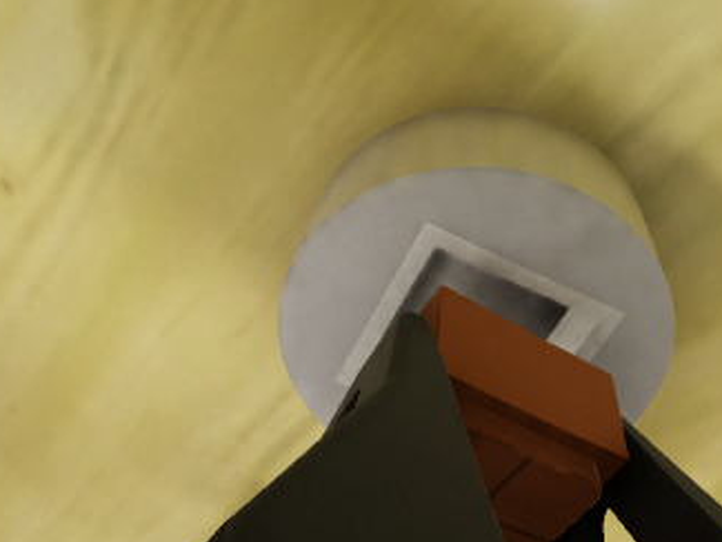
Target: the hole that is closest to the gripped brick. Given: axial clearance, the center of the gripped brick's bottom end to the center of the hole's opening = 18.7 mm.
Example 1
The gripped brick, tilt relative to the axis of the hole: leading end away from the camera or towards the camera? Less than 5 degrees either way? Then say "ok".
ok
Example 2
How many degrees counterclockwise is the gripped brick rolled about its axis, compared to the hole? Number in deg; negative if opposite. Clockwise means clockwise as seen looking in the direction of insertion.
-6
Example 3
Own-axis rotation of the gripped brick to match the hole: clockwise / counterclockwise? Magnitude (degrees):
6 degrees counterclockwise
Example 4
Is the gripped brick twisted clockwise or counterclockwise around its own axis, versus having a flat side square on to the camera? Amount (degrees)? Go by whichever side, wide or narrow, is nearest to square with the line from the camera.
33 degrees clockwise
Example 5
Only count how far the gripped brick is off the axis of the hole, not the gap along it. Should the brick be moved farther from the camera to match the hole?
Yes
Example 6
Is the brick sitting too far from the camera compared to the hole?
No
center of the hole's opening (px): (475, 351)
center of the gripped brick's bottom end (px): (473, 398)
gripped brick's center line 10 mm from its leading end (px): (473, 441)
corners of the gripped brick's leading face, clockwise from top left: (442, 284), (613, 375), (499, 490), (338, 415)
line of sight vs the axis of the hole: 37 degrees
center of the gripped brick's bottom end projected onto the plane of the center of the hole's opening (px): (474, 331)
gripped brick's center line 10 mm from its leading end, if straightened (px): (472, 441)
